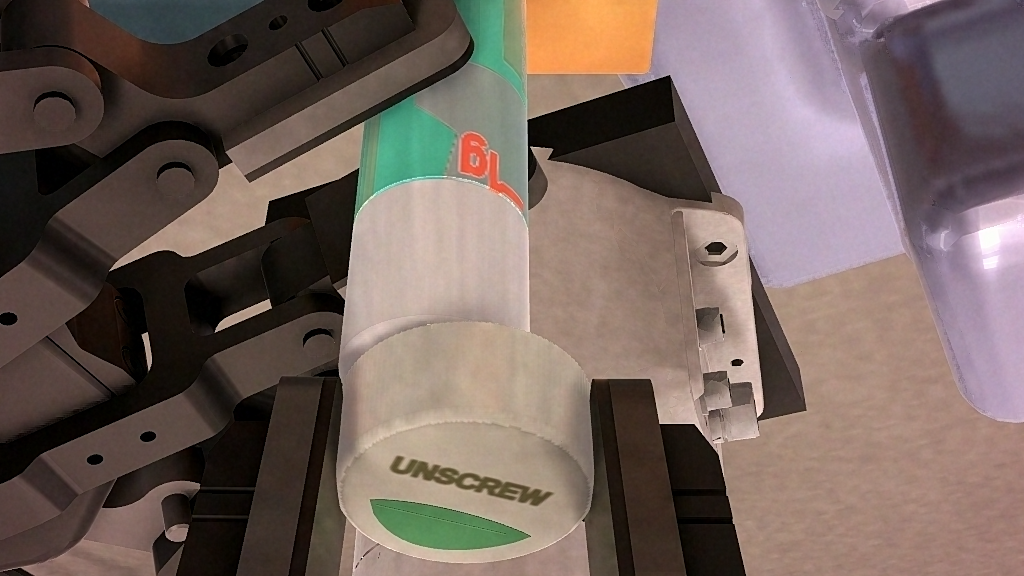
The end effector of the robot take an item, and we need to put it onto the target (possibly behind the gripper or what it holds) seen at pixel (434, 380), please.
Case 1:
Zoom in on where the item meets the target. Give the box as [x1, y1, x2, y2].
[160, 96, 640, 576]
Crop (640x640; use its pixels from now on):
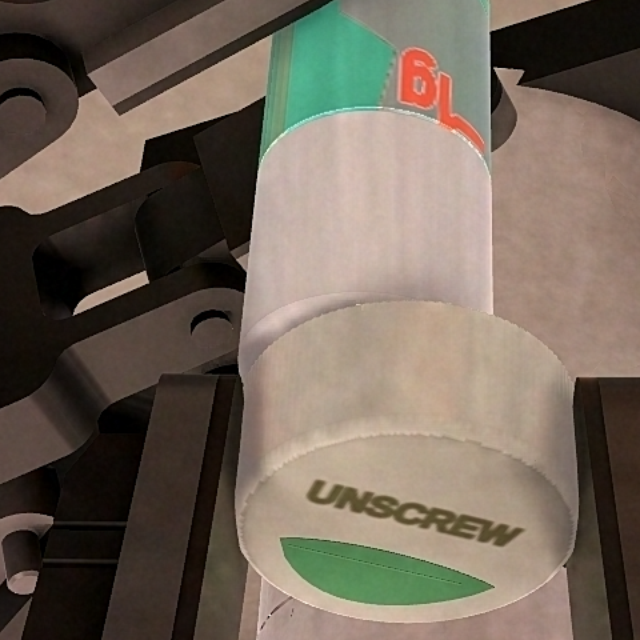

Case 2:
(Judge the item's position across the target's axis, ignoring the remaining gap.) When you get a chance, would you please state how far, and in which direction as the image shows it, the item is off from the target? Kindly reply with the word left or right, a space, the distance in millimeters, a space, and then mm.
right 4 mm

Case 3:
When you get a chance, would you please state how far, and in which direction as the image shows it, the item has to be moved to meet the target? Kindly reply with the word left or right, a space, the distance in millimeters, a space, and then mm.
left 4 mm

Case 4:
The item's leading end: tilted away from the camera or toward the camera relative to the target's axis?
away

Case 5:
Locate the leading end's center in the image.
[409, 411]

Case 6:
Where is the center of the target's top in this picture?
[365, 379]

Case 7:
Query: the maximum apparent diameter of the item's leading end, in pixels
337

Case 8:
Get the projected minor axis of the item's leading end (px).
209

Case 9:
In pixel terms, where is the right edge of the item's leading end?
[576, 416]

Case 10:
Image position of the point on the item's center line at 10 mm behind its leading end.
[407, 498]

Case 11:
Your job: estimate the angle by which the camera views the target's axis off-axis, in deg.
56

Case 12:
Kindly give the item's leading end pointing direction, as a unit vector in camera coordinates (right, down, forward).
[-0.01, -0.72, 0.69]

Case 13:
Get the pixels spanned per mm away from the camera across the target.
5.9

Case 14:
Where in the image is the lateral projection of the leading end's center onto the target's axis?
[363, 410]

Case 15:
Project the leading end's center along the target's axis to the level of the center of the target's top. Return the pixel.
[410, 380]
